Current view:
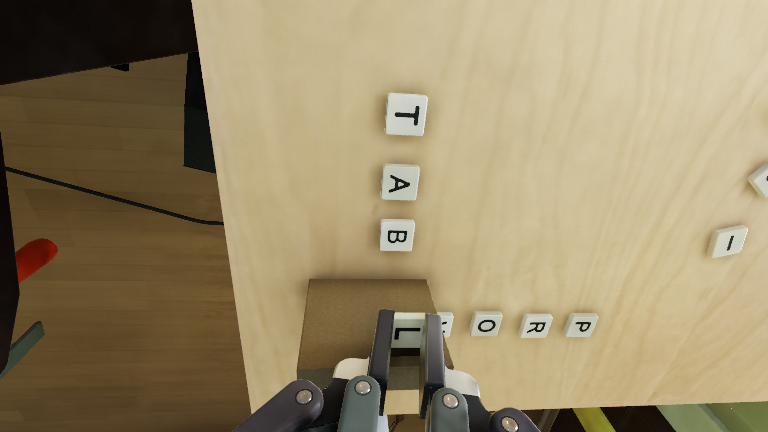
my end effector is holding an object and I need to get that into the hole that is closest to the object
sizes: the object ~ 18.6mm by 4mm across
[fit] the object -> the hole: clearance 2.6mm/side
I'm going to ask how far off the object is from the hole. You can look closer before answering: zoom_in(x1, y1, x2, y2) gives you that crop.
zoom_in(350, 290, 460, 400)
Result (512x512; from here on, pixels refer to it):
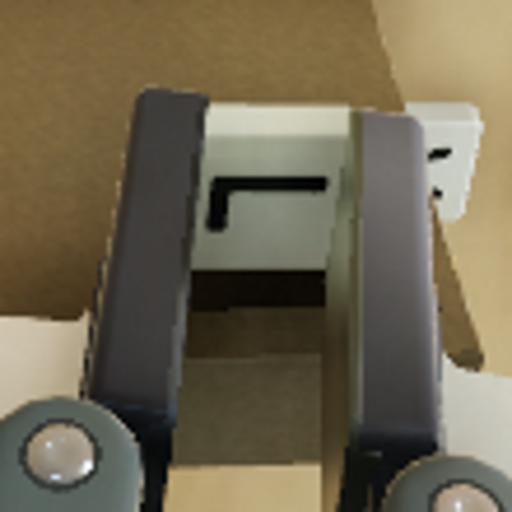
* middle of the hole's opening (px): (234, 272)
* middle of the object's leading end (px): (254, 256)
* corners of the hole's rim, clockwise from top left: (113, 239), (341, 236), (358, 307), (120, 311)
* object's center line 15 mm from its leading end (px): (270, 146)
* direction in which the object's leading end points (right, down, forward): [-0.07, 0.87, 0.48]
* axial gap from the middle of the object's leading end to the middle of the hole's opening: 0.3 cm
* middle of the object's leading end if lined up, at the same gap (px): (236, 253)
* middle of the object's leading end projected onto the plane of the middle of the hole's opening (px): (251, 275)
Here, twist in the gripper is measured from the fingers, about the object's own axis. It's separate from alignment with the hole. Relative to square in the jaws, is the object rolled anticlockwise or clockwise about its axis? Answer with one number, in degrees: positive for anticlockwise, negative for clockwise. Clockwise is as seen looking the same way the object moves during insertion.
+9
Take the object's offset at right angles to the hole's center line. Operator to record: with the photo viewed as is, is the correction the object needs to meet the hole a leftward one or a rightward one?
Leftward
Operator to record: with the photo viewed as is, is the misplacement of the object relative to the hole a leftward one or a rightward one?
Rightward
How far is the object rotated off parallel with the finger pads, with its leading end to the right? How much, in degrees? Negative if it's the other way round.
0
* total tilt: 2 degrees
